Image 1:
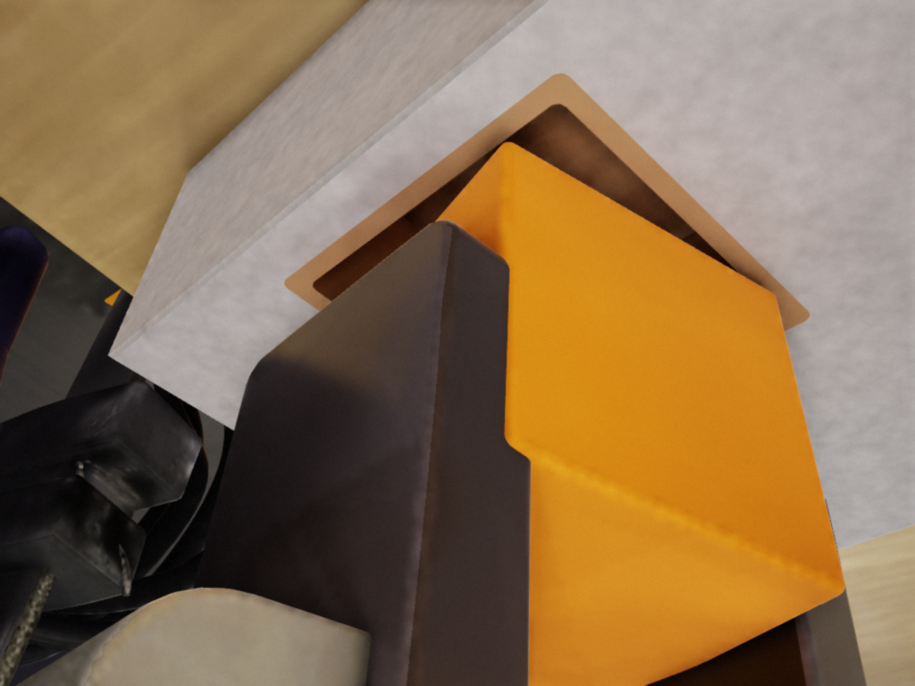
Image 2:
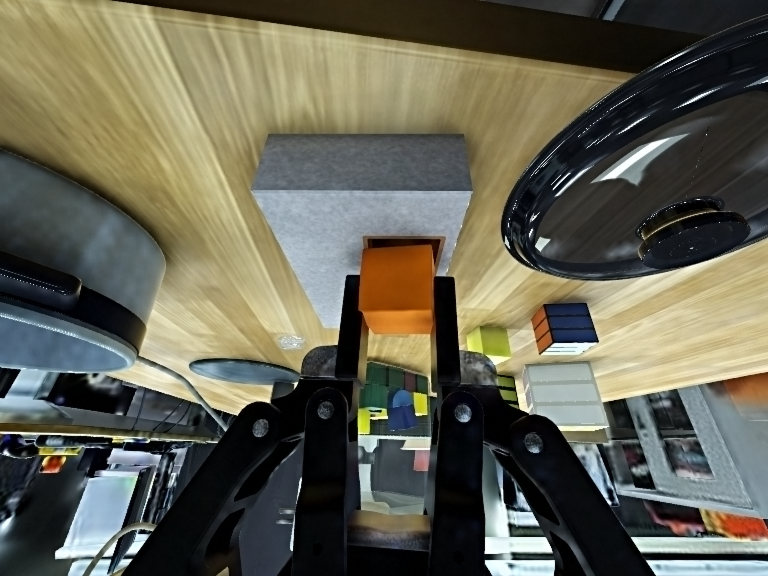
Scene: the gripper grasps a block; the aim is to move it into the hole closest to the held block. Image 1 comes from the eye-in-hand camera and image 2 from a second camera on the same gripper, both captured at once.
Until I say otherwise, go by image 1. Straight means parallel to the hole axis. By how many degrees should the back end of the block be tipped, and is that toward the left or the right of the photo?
4°, toward the left.
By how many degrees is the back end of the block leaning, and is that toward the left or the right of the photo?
4°, toward the right.
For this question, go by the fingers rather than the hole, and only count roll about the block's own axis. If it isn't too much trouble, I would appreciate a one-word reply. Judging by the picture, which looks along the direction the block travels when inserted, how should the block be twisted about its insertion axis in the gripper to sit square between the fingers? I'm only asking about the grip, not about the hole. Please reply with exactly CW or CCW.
CW
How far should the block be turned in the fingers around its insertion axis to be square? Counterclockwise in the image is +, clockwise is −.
-9°
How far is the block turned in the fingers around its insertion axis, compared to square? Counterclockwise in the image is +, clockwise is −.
9°
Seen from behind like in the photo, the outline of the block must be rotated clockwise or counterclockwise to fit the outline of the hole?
clockwise
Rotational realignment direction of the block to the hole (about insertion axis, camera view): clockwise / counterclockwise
clockwise
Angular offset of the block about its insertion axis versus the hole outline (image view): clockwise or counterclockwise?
counterclockwise
